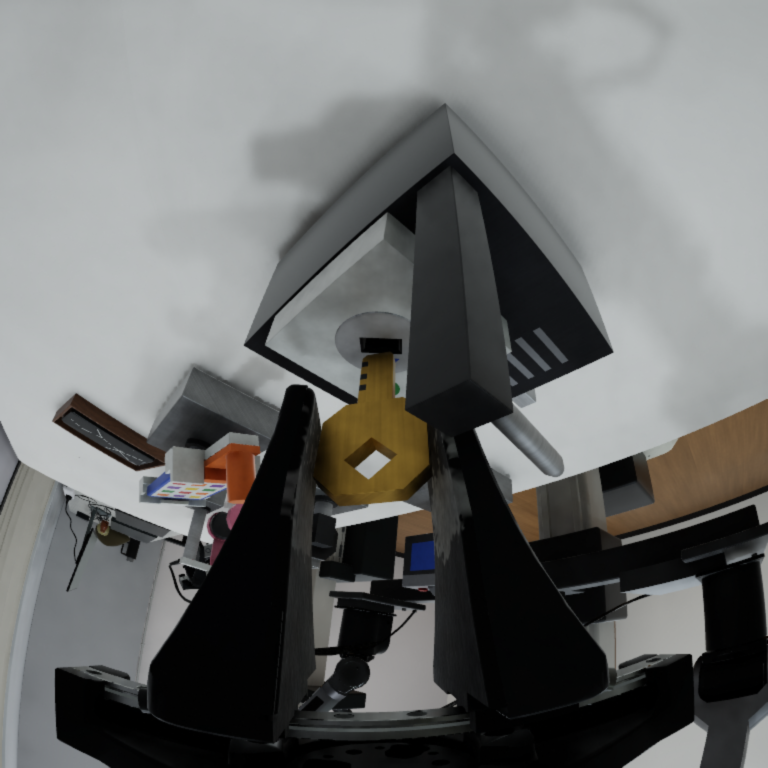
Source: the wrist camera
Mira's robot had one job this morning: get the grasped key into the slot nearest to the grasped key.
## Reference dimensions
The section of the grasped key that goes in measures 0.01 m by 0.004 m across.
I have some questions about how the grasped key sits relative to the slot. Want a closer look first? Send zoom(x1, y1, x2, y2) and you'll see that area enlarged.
zoom(290, 300, 470, 480)
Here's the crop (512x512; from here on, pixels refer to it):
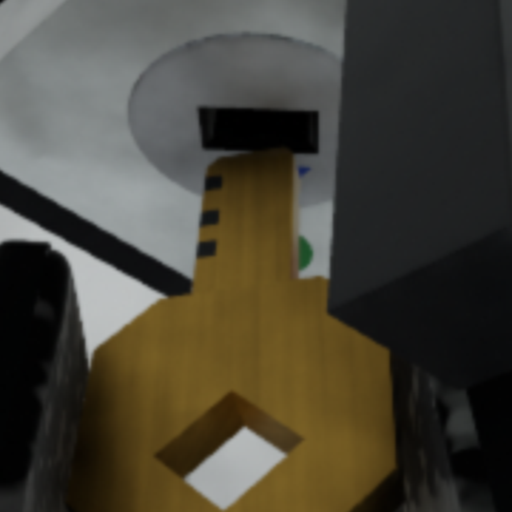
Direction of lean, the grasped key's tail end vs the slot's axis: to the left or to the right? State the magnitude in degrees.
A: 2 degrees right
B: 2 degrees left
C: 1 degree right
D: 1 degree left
A
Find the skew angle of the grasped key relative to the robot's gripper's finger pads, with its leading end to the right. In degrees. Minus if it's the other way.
4
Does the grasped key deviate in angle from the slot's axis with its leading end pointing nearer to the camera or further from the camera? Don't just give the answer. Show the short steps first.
If it were straight, the grasped key would be seen about 51° from end-on
It's seen about 36° from end-on
Its tail end leans 51 - 36 = 15° nearer to the camera, so its leading end points further from the camera
Final answer: further
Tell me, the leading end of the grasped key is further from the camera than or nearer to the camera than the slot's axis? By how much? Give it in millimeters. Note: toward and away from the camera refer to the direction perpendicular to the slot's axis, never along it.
further, 2.8 mm
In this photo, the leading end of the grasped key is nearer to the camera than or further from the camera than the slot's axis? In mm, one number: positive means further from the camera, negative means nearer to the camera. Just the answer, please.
2.8
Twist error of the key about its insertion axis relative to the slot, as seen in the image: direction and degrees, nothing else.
counterclockwise 11°
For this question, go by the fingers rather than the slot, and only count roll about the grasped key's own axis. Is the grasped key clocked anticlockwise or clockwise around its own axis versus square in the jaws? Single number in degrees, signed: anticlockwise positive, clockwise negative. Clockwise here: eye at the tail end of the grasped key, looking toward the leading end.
15
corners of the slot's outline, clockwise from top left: (203, 110), (312, 114), (312, 150), (207, 145)
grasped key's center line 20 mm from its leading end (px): (246, 276)
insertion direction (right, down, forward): [0.09, -0.81, 0.58]
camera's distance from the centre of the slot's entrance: 12.7 cm
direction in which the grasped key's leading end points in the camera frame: [0.03, -0.64, 0.76]
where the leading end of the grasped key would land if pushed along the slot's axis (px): (255, 146)
